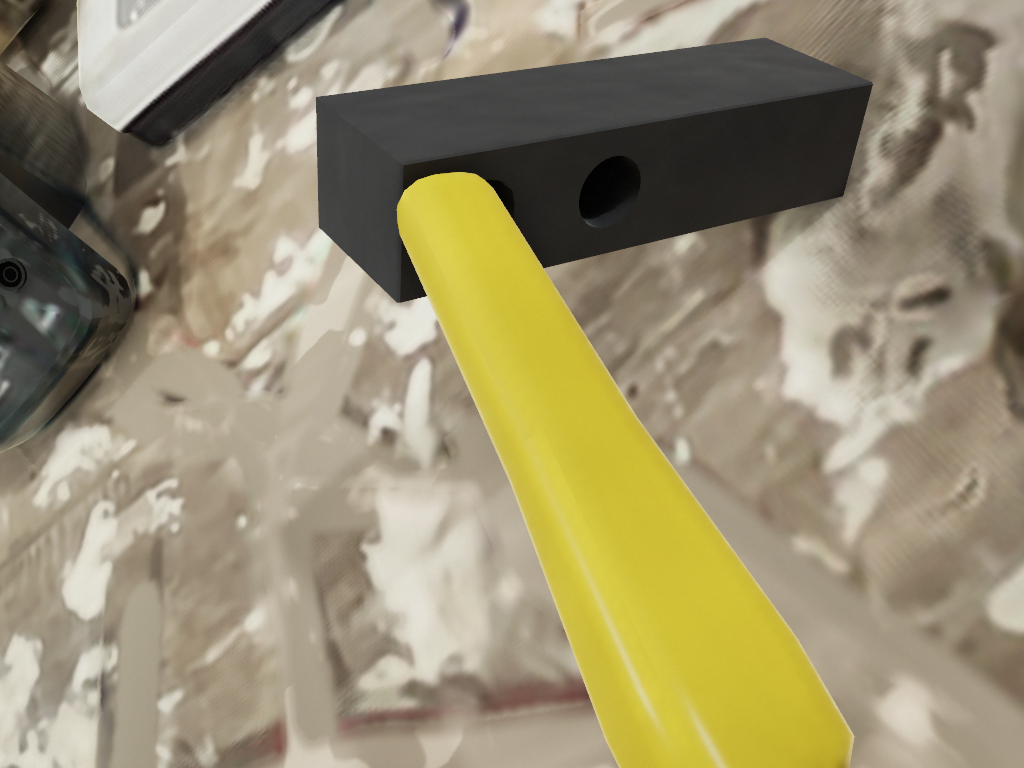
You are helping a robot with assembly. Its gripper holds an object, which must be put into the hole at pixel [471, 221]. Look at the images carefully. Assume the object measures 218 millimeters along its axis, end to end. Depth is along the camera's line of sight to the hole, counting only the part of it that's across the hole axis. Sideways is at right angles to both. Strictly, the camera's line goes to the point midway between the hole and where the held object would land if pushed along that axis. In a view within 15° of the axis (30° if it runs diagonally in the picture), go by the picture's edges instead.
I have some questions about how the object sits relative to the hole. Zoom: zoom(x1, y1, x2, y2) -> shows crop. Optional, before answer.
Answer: zoom(140, 0, 770, 630)
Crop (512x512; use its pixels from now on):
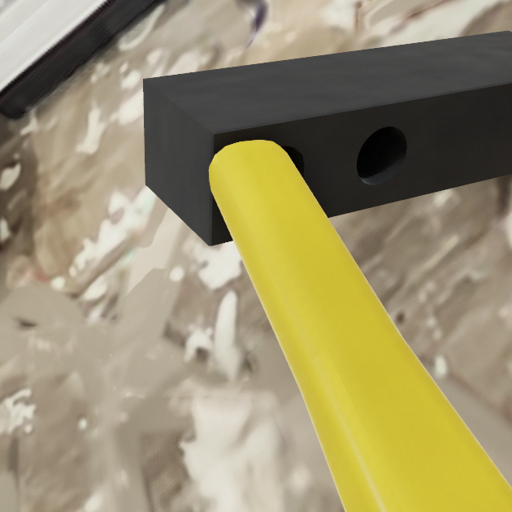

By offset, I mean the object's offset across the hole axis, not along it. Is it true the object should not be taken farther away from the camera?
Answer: No
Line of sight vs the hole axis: 41 degrees

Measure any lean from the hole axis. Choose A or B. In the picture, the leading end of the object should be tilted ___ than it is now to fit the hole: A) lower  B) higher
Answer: A

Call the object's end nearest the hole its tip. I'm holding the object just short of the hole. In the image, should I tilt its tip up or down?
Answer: Down
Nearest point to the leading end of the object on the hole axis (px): (291, 196)
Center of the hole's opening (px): (269, 179)
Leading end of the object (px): (245, 164)
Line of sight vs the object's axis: 45 degrees
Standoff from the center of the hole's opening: 8 mm
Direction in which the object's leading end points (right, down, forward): [-0.37, -0.74, 0.57]
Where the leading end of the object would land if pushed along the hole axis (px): (223, 146)
